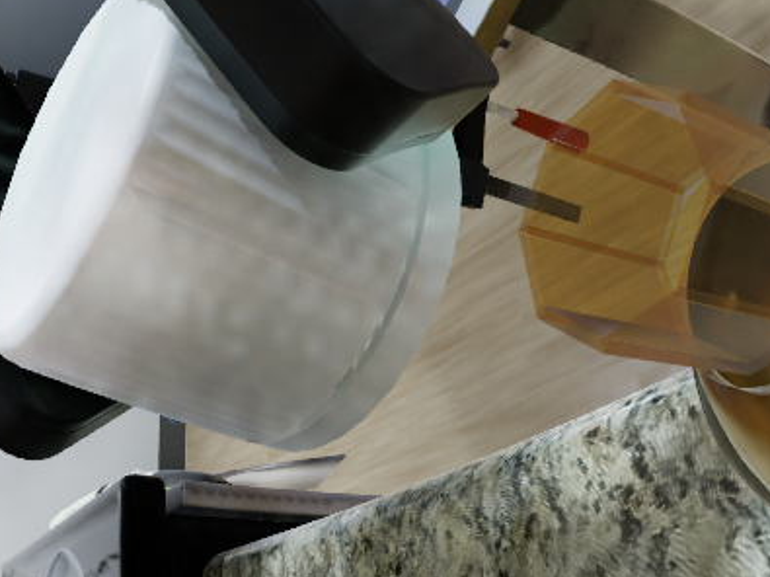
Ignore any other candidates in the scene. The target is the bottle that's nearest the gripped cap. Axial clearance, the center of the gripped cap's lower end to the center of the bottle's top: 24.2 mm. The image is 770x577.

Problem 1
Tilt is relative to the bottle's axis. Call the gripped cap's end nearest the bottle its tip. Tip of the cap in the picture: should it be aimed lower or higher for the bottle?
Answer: higher
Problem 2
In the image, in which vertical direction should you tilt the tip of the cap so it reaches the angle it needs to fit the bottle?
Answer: Up
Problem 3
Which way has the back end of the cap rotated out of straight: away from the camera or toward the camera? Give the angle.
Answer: Toward the camera, 5°
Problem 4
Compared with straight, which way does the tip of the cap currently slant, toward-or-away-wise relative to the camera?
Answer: Away from the camera
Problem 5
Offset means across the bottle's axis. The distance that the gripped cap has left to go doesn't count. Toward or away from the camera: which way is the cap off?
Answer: Away from the camera
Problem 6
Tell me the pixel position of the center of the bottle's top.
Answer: (609, 210)
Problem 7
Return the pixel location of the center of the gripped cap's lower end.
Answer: (329, 265)
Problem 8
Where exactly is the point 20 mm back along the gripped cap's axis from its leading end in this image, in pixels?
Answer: (114, 173)
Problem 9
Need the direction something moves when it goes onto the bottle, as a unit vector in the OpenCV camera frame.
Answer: [0.81, 0.24, 0.54]
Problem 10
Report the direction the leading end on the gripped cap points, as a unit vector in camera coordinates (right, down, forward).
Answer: [0.71, 0.38, 0.59]
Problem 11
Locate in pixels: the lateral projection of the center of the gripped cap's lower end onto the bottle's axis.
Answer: (390, 143)
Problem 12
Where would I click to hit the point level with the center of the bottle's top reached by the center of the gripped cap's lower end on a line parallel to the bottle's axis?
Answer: (549, 310)
